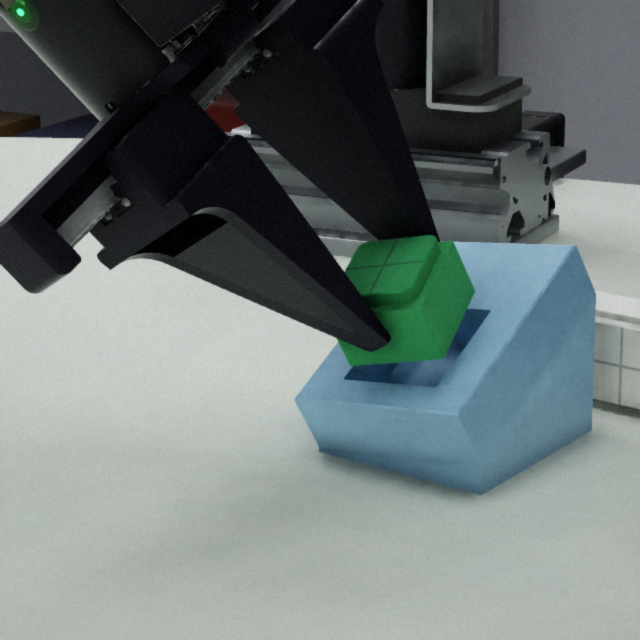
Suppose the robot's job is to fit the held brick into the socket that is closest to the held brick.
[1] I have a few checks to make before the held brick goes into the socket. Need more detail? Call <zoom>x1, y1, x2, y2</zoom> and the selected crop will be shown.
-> <zoom>250, 250, 510, 510</zoom>
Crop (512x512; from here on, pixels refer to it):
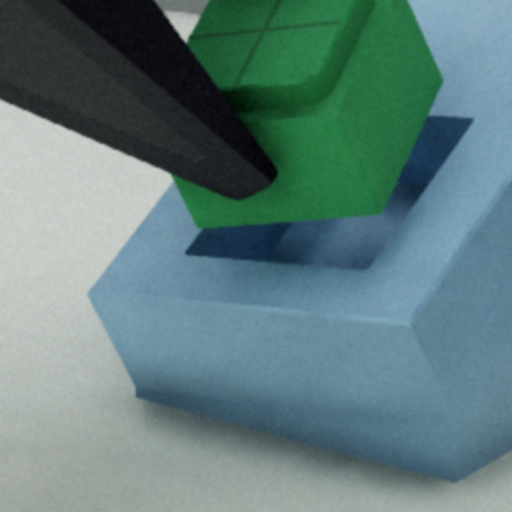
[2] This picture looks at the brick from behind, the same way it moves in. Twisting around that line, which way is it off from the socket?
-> Counterclockwise.
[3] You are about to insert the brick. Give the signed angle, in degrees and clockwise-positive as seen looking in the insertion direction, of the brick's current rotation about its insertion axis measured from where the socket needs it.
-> -11.4°
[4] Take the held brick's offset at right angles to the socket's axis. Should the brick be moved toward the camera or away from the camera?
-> away from the camera
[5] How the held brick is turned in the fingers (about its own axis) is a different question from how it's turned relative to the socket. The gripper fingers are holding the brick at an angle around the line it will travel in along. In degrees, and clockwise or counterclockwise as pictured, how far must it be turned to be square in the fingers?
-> 12.7 degrees, clockwise
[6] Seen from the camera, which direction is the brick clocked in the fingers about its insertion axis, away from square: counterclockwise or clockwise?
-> counterclockwise
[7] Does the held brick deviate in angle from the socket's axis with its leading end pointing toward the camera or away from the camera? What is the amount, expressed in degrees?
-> 0.1 deg toward
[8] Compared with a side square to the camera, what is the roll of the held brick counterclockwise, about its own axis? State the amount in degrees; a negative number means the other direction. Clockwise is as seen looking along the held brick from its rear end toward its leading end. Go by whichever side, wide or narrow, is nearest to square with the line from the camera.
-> -33.7
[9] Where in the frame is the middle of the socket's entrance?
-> (329,186)
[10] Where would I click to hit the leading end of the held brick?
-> (320,153)
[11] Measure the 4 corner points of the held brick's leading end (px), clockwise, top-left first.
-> (263,96), (445,78), (382,215), (194,229)
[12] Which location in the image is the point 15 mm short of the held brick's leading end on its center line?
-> (285,77)
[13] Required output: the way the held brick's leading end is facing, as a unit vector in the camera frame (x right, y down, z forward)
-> [0.38, 0.76, 0.52]
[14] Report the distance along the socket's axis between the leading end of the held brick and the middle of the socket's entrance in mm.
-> 7.0 mm
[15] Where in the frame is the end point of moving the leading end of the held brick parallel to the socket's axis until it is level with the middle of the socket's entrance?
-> (337,188)
